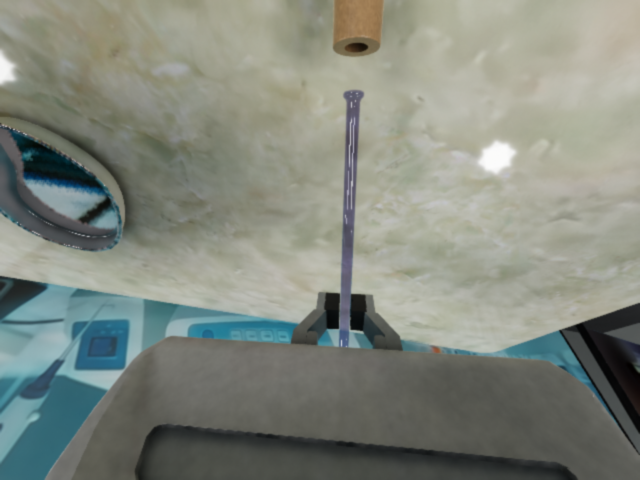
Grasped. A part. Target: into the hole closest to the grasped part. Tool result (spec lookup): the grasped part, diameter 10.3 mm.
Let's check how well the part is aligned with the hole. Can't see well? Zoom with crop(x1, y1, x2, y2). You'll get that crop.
crop(270, 0, 440, 170)
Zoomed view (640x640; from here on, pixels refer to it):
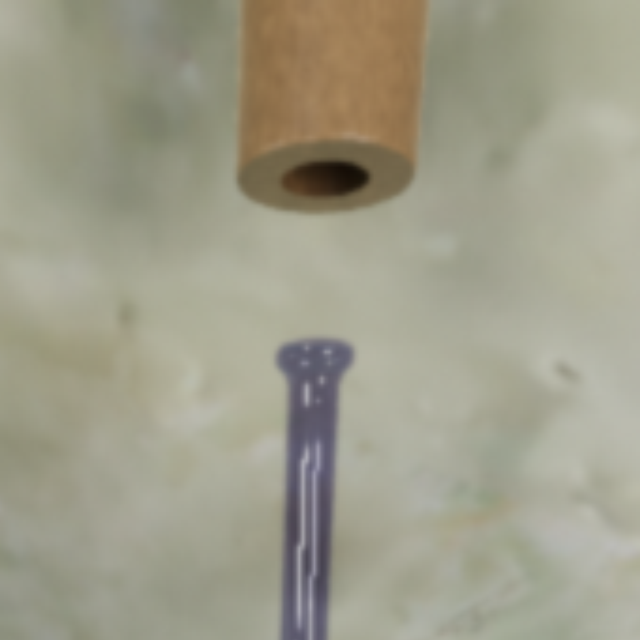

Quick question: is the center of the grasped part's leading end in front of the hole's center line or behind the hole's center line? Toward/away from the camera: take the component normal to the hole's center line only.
In front

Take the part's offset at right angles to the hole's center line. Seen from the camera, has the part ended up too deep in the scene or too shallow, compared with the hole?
Too shallow
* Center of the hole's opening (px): [324, 180]
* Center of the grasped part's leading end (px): [315, 342]
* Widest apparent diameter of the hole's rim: 89 px
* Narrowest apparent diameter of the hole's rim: 36 px
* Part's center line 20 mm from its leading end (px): [308, 513]
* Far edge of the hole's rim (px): [324, 197]
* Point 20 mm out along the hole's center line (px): [315, 363]
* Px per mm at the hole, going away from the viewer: 3.3
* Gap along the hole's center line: 18.5 mm
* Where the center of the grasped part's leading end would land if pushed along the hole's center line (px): [324, 164]
